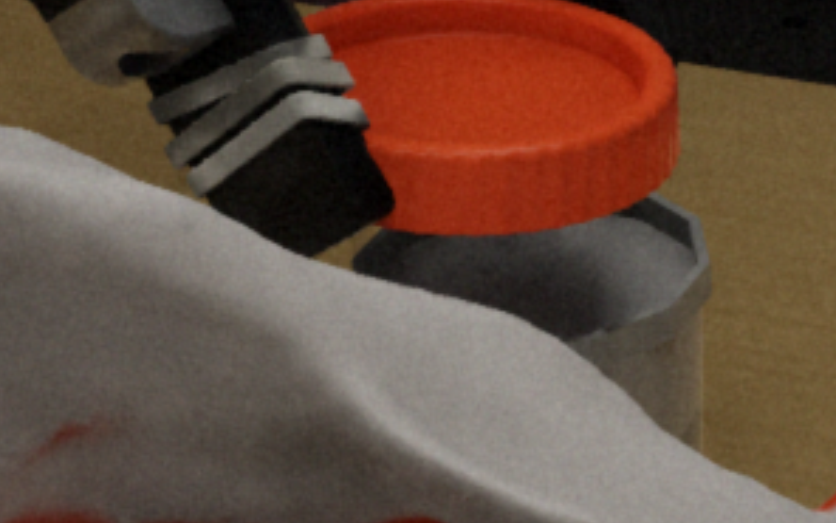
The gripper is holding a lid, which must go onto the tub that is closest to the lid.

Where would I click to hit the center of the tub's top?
[529, 260]
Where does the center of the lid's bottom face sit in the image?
[465, 145]
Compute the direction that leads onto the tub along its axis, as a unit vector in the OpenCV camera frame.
[0.09, 0.88, 0.47]
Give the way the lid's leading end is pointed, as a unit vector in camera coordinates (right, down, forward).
[-0.02, 0.90, 0.43]
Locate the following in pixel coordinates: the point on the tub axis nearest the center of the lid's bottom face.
[511, 92]
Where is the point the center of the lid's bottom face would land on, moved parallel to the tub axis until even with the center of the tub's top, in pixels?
[483, 314]
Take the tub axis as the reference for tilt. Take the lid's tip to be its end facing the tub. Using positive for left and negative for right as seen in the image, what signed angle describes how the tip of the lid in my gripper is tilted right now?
6.5°
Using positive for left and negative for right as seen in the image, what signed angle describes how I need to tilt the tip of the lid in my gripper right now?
-6.5°
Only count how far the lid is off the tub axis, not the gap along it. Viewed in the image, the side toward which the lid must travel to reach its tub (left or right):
Right
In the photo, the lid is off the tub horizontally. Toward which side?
The left side
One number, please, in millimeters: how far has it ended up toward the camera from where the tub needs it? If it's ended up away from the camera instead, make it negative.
+12.9 mm
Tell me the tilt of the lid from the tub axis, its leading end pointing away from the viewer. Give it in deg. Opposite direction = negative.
-2.3
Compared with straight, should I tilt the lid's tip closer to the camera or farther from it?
Farther from the camera.
